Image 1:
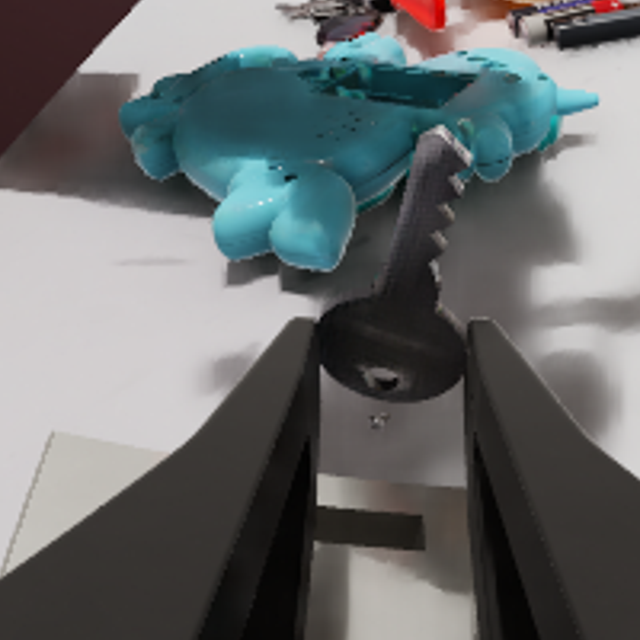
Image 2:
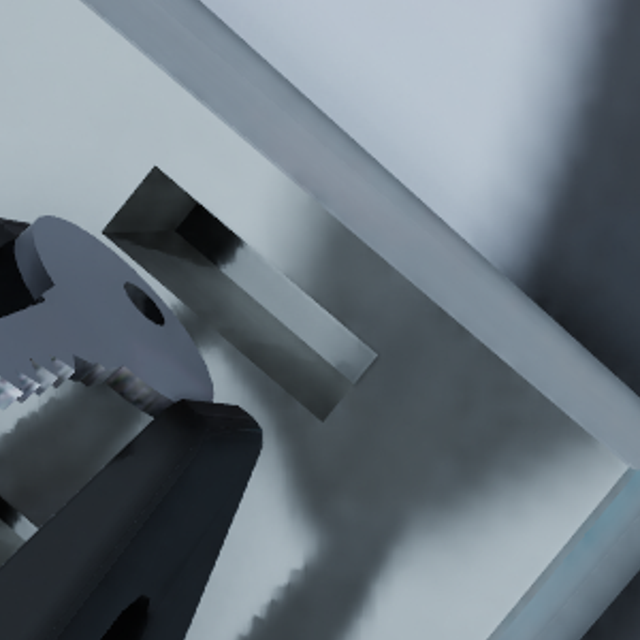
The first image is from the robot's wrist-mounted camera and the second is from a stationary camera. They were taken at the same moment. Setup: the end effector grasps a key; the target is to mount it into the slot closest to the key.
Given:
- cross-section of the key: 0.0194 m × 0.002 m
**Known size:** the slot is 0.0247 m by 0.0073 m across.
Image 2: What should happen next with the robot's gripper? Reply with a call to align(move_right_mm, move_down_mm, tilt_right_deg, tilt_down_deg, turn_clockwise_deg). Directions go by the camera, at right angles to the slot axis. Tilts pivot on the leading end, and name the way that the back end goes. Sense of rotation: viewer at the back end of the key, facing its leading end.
align(-0.3, -0.5, 3, -5, -9)
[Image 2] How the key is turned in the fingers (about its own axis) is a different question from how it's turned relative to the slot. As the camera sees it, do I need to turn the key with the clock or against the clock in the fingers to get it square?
against
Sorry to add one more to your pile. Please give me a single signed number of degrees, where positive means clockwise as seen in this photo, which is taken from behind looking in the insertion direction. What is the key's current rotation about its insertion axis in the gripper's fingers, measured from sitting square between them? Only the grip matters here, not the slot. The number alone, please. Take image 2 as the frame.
9
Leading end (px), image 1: (377, 393)
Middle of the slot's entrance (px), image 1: (344, 526)
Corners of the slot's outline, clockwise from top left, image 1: (264, 498), (423, 514), (425, 551), (260, 535)
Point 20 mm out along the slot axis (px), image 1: (362, 442)
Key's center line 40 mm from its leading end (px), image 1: (440, 149)
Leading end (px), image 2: (152, 306)
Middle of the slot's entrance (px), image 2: (238, 293)
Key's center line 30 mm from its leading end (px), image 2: (25, 350)
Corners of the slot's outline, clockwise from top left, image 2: (155, 164), (377, 354), (322, 422), (100, 232)
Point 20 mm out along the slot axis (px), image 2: (180, 297)
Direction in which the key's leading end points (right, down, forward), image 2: [0.25, -0.09, 0.96]
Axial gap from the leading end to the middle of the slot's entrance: 30.1 mm
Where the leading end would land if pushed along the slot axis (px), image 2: (241, 299)
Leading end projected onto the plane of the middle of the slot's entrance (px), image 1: (347, 527)
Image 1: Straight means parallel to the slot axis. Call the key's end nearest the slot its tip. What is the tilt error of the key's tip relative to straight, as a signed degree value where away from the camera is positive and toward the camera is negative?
+6°
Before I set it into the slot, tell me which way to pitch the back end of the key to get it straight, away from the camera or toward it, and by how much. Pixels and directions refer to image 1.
Away from the camera by 6°
